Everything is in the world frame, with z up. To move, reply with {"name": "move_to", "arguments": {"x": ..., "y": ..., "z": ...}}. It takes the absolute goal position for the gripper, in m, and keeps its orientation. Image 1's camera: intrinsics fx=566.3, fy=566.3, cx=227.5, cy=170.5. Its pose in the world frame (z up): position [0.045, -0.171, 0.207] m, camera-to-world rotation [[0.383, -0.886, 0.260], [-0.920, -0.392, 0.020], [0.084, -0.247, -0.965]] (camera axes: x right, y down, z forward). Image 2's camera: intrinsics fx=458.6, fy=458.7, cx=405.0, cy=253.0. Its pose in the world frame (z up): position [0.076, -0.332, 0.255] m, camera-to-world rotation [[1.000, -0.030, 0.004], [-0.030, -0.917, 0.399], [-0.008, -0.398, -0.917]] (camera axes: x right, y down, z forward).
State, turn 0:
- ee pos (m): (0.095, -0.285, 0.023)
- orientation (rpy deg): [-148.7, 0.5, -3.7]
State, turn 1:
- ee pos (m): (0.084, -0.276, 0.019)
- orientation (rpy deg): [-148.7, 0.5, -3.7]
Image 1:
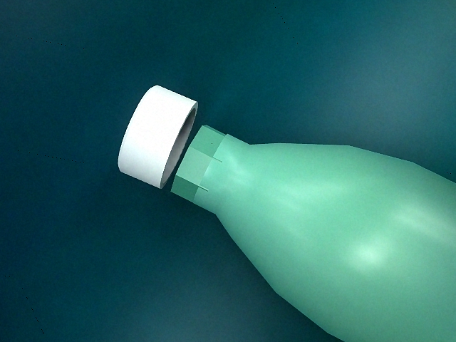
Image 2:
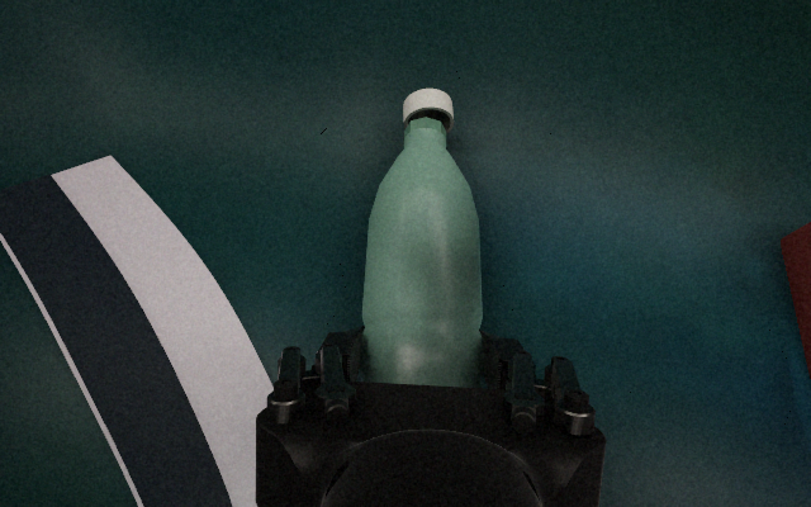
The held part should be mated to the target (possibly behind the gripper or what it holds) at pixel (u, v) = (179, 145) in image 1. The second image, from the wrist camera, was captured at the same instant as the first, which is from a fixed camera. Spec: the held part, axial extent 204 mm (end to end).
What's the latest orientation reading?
[-148.7, 0.5, -3.7]

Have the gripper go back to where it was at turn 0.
{"name": "move_to", "arguments": {"x": 0.095, "y": -0.285, "z": 0.023}}

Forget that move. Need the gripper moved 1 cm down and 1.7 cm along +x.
{"name": "move_to", "arguments": {"x": 0.101, "y": -0.276, "z": 0.009}}
